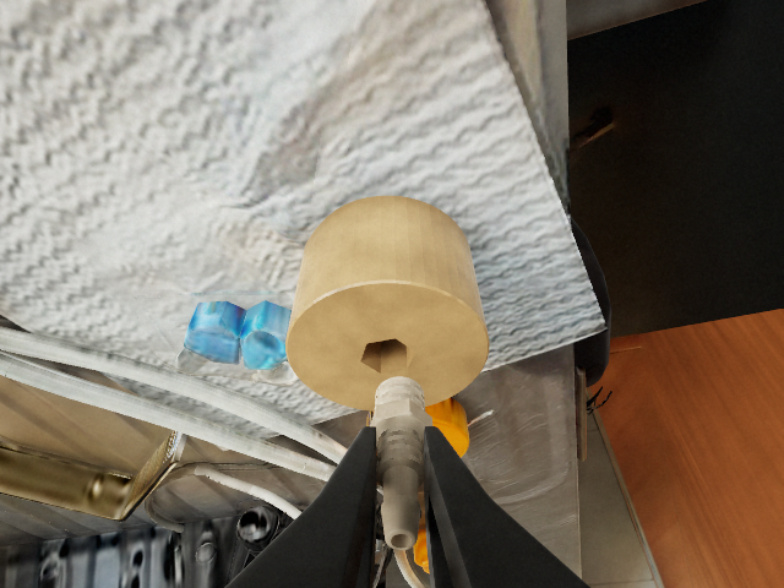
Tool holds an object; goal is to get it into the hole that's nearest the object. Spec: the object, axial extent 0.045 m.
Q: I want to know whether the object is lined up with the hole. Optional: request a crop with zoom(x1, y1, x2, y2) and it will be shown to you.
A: zoom(190, 108, 670, 588)
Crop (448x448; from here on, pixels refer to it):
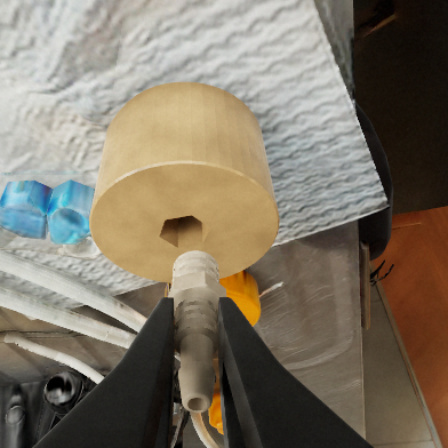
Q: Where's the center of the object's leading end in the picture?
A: [195, 267]
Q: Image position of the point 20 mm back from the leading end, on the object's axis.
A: [196, 317]
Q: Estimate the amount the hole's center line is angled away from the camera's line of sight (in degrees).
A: 51°
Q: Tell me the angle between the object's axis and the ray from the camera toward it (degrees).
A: 38°
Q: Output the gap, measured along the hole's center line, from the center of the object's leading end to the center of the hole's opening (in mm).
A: 17.8 mm
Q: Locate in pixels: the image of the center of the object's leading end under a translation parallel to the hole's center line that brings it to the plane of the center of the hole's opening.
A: [194, 221]
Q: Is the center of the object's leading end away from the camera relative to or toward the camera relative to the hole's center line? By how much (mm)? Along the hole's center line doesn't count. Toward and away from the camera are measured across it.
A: Toward, 5.3 mm
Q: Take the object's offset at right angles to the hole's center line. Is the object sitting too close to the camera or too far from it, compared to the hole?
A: Too close
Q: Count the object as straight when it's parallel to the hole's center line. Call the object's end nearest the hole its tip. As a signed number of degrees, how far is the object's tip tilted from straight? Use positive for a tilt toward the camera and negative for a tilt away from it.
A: -18°
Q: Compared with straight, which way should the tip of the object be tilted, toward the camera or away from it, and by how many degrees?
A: Toward the camera, 18°
